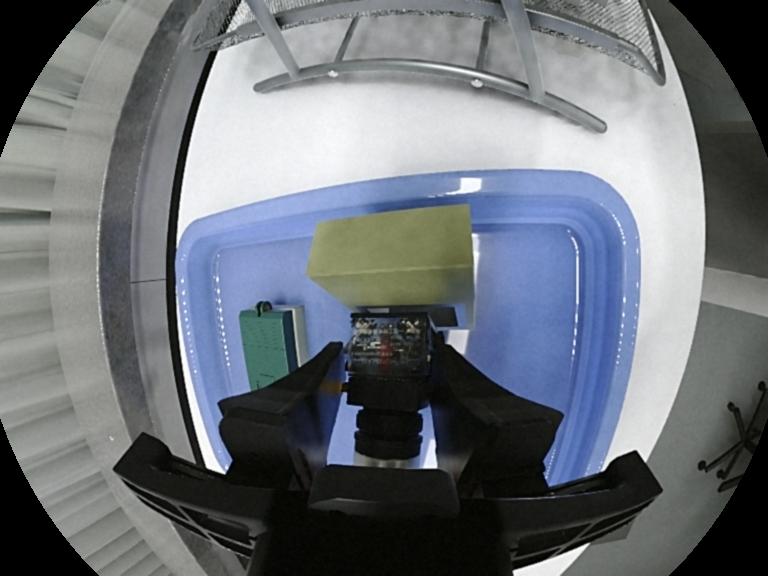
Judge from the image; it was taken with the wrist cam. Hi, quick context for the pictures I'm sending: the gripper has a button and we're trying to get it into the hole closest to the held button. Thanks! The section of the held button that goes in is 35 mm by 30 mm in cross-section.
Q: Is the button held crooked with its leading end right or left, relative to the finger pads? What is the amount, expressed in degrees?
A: Right, 2.0 deg
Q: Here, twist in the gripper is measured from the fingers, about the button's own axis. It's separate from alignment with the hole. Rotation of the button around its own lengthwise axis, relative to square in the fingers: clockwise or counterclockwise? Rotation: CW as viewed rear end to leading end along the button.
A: Counterclockwise
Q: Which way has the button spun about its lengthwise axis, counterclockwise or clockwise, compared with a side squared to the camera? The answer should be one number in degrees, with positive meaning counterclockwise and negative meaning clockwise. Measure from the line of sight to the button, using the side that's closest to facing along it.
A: 15.5
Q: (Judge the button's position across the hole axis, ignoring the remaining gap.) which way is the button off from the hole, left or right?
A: left
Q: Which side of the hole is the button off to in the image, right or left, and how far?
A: Left, 9.0 mm
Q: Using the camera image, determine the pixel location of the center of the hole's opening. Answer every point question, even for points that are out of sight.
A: (416,318)
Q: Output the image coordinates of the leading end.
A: (396,321)
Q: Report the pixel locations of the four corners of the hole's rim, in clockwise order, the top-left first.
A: (366,308), (454,306), (458,326), (387,327)
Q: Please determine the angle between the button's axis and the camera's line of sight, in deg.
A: 76.3 deg
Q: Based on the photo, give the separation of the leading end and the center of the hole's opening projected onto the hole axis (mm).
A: 1.7 mm
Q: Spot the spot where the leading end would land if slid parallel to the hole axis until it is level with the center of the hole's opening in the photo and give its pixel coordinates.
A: (396,317)
